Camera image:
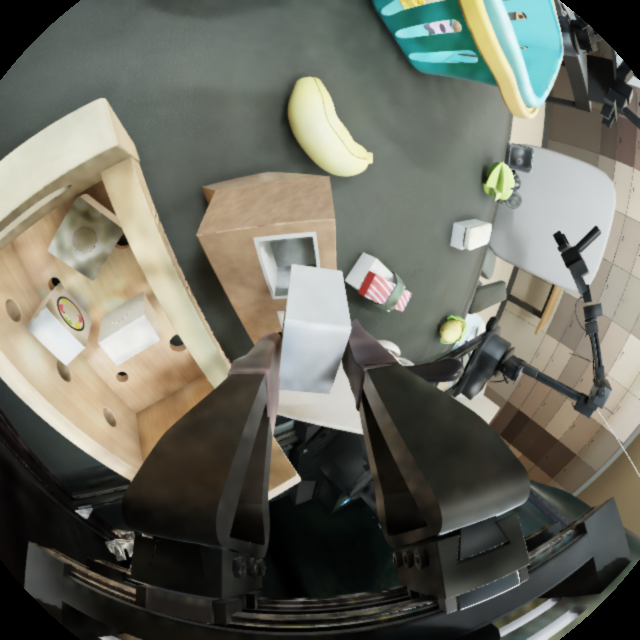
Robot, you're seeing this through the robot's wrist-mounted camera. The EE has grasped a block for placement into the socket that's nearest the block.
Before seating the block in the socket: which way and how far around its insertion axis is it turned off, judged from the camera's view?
clockwise 14°
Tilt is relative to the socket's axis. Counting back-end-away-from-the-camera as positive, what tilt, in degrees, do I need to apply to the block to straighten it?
17 degrees
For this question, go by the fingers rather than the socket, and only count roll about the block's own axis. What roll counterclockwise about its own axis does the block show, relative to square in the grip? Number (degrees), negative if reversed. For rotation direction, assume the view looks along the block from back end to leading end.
-10
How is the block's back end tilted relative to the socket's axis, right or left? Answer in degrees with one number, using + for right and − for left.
-2
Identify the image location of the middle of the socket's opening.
(291, 269)
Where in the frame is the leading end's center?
(310, 301)
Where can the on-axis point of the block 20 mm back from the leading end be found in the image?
(310, 331)
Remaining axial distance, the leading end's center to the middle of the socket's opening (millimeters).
19.4 mm
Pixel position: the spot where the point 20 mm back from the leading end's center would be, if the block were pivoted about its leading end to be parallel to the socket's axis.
(311, 340)
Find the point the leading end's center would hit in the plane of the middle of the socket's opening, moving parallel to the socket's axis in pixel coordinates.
(309, 269)
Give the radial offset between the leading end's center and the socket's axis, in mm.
9.1
